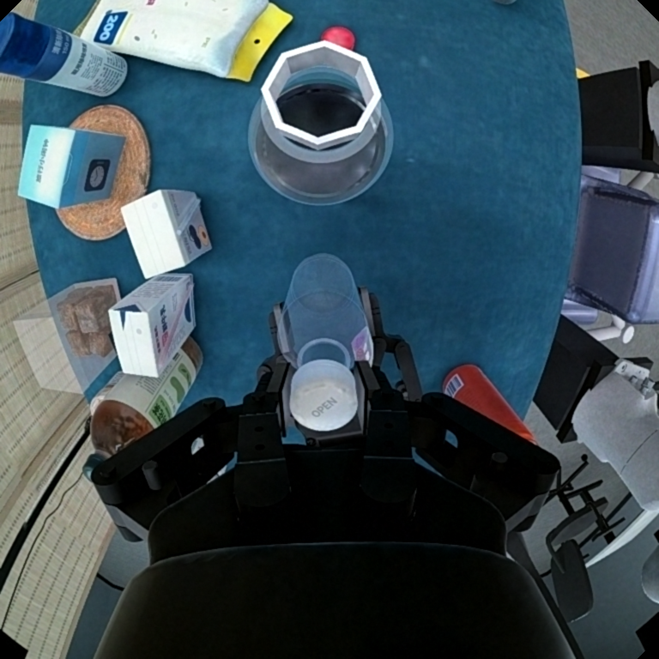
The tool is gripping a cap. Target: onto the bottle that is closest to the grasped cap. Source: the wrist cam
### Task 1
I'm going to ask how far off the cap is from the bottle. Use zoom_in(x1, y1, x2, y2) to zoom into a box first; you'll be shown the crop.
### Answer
zoom_in(250, 290, 380, 420)
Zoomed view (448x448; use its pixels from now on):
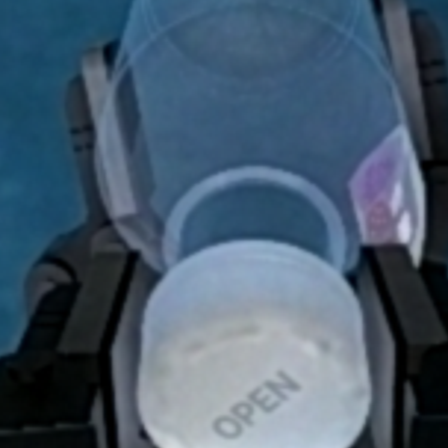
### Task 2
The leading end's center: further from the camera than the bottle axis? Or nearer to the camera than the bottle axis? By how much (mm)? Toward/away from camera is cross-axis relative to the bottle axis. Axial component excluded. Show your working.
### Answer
Leading end at (253, 334), bottle at (255, 253)
Gap along the axis ≈ 18.8 mm
Pushed straight on, it lands at (251, 265)
Its miss has a component of 12.2 px further from the camera
Scale that way ≈ 5.12 px/mm
Offset = 12.2 / 5.12 = 2.4 mm
=> further, 2.4 mm
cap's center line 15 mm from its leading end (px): (253, 397)
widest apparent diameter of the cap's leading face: 220 px
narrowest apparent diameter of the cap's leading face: 178 px
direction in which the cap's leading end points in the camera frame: [-0.02, -0.43, 0.90]
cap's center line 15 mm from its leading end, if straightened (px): (254, 398)
